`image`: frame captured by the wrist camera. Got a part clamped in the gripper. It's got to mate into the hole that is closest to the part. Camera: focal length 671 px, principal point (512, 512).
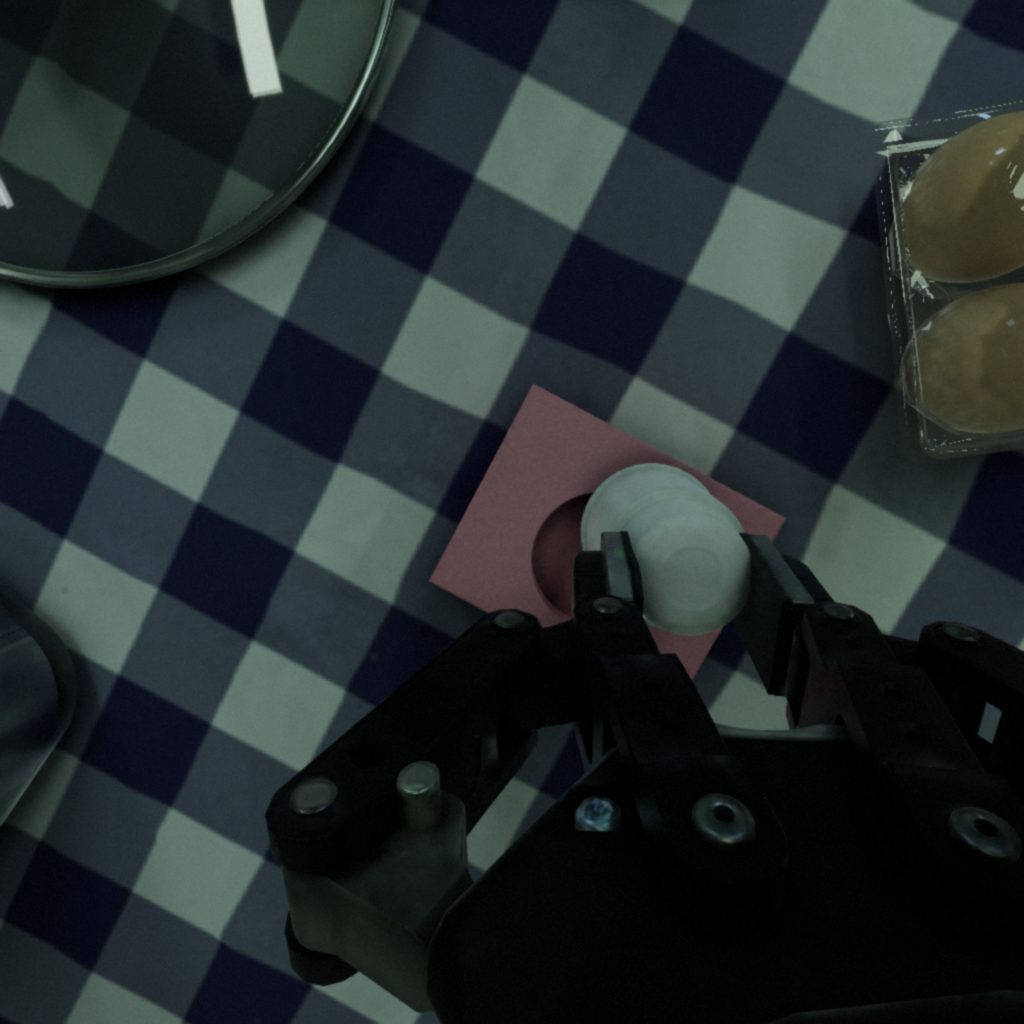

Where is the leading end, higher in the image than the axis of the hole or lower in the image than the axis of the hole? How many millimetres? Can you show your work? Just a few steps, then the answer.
Leading end at (649, 531), hole at (601, 562)
Gap along the axis ≈ 3.4 mm
Pushed straight in, it lands at (648, 530)
Its miss has a component of 31.5 px toward the top of the picture
Scale that way ≈ 2.96 px/mm
Offset = 31.5 / 2.96 = 10.6 mm
Answer: 10.6 mm higher
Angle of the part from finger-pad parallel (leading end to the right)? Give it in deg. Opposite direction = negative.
0
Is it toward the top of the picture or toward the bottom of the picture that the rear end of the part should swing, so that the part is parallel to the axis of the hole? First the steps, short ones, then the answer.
Leading end at (649, 531)
50 mm back along its center line: (676, 560)
If it were straight, that would be at (677, 553)
The difference has a component of 7.3 px toward the bottom of the picture
At about 3.89 px/mm, that's 7.3 / 3.89 = 1.9 mm
Its rear end leans asin(1.9 / 50) = 2° that way, so its leading end points toward the top of the picture
Answer: Up
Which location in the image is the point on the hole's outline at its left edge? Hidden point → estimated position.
(530, 561)
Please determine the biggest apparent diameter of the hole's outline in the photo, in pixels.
141
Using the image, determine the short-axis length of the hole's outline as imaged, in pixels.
138
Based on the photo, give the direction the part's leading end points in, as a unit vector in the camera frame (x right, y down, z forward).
[0.07, -0.12, 0.99]
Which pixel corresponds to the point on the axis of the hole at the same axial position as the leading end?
(601, 563)
